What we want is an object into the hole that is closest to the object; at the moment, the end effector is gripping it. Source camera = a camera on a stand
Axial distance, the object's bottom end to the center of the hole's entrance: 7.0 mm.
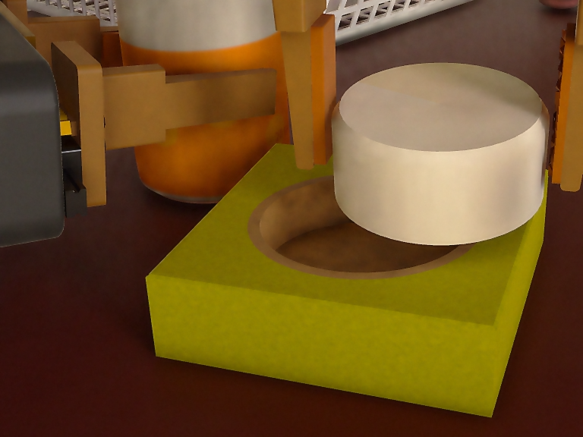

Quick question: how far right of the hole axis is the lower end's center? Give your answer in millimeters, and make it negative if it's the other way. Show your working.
Lower end at [437, 187], hole at [364, 220]
Gap along the axis ≈ 7.0 mm
Pushed straight in, it lands at [436, 212]
Its miss has a component of 72.6 px right
Scale that way ≈ 3.99 px/mm
Offset = 72.6 / 3.99 = 18.2 mm
Final answer: +18.2
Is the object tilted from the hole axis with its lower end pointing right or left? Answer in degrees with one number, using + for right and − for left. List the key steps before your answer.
Lower end at [437, 187]
20 mm back along its center line: [438, 115]
If it were straight, that would be at [439, 112]
The difference has a component of 0.4 px left
At about 4.22 px/mm, that's 0.4 / 4.22 = 0.1 mm
Its rear end leans asin(0.1 / 20) = 0° that way
Final answer: 0
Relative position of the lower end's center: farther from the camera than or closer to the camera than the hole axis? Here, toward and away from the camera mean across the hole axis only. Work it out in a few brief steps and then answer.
Lower end at [437, 187], hole at [364, 220]
Gap along the axis ≈ 7.0 mm
Pushed straight in, it lands at [436, 212]
Its miss has a component of 7.5 px farther from the camera
Scale that way ≈ 1.78 px/mm
Offset = 7.5 / 1.78 = 4.2 mm
Final answer: farther
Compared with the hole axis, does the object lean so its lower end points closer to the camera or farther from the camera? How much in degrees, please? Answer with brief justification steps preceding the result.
If it were straight, the object would be seen about 65° from end-on
It's seen about 59° from end-on
Its rear end leans 65 - 59 = 6° closer to the camera, so its lower end points farther from the camera
Final answer: farther, 6°
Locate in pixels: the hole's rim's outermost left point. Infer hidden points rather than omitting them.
[260, 219]
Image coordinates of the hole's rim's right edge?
[471, 220]
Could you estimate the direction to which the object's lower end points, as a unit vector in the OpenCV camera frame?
[0.06, 0.84, 0.53]
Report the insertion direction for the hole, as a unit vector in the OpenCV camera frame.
[0.05, 0.89, 0.45]
